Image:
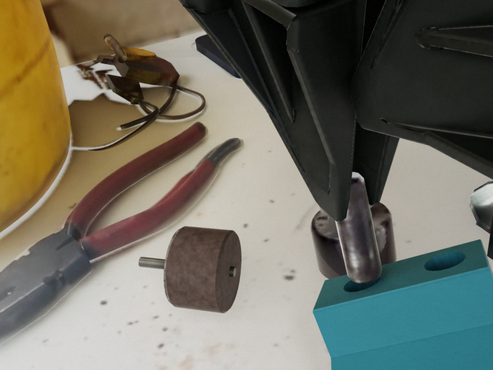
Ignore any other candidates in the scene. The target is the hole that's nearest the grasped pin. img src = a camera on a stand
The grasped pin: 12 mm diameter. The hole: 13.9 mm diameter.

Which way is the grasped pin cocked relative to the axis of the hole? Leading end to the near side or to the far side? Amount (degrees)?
Far side, 12°
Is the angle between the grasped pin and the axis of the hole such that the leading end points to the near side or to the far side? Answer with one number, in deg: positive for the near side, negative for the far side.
-12
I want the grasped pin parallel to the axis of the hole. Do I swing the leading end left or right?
Right
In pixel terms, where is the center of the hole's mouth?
[362, 282]
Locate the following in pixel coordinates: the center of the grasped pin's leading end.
[365, 275]
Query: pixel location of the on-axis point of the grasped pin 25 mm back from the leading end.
[351, 212]
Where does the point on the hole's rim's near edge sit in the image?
[364, 289]
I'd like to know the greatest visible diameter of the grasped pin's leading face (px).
35 px
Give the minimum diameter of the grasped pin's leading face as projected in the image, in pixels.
18 px
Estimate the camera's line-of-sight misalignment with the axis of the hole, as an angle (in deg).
70°
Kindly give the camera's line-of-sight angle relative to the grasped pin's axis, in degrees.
59°
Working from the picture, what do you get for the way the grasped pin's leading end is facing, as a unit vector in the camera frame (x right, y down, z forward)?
[0.25, 0.91, 0.34]
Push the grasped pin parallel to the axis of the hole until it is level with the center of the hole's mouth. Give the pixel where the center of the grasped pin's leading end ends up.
[367, 282]
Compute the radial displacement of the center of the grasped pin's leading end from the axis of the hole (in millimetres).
2.4 mm
